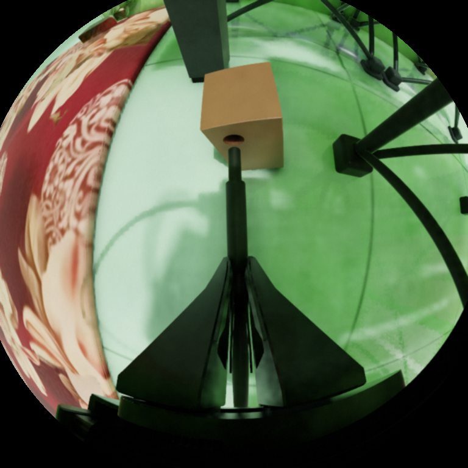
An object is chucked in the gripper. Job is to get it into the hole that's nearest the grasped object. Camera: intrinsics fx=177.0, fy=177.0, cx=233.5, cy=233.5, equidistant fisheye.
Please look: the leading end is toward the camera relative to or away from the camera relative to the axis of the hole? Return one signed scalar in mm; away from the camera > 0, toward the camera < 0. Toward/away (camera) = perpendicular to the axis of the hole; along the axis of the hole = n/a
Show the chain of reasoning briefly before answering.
Leading end at (234,149), hole at (233,140)
Gap along the axis ≈ 3.8 mm
Pushed straight in, it lands at (234,144)
Its miss has a component of 4.3 px away from the camera
Scale that way ≈ 0.78 px/mm
Offset = 4.3 / 0.78 = 5.5 mm
Final answer: 5.5

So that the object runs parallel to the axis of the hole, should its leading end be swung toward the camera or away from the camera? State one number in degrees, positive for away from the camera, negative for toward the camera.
-2

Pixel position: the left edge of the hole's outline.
(222,140)

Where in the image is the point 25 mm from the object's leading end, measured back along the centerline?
(235,186)

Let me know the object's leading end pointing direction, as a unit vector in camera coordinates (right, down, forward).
[-0.03, -1.00, 0.04]

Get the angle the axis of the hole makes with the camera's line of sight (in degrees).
59

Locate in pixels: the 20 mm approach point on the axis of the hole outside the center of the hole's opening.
(234,169)

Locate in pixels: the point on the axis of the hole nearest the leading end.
(233,145)
